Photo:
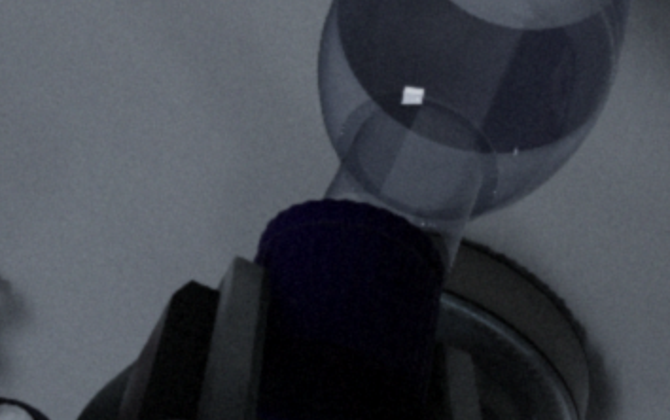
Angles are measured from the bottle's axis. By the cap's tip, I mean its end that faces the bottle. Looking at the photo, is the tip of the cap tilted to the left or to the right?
To the left.
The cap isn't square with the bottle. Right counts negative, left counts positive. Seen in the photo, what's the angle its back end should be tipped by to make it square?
10°
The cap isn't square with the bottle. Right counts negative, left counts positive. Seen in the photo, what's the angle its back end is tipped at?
-10°
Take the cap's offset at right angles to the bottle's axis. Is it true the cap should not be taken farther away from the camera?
No
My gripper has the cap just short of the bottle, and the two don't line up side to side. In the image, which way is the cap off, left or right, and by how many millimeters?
Left, 3.4 mm
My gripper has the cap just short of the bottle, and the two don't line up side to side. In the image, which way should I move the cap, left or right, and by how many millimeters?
Right, 3.4 mm
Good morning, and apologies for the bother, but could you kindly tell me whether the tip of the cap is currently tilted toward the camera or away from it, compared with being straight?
Toward
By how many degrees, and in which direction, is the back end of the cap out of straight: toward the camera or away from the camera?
7°, away from the camera
